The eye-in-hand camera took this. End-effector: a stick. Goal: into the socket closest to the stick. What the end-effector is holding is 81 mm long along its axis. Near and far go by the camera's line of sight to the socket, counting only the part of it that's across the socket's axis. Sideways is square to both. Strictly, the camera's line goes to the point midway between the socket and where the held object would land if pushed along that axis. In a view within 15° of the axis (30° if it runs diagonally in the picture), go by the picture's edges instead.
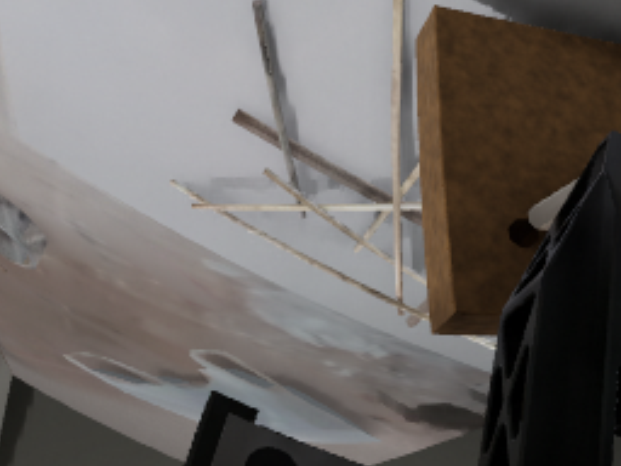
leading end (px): x=541, y=217
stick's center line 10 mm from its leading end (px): x=558, y=206
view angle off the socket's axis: 34 deg
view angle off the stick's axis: 28 deg
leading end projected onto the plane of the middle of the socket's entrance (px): x=536, y=221

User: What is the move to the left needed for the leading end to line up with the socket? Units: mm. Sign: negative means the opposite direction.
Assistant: 0.1

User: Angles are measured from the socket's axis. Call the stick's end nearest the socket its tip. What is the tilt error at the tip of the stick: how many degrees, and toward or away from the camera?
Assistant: 8° away from the camera

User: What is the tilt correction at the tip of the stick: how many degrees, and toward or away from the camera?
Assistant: 8° toward the camera

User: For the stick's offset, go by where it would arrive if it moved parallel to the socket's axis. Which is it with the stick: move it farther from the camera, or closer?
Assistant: Move it closer to the camera, 5.0 mm.

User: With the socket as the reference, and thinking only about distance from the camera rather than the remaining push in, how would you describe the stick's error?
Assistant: Further from the camera than the target
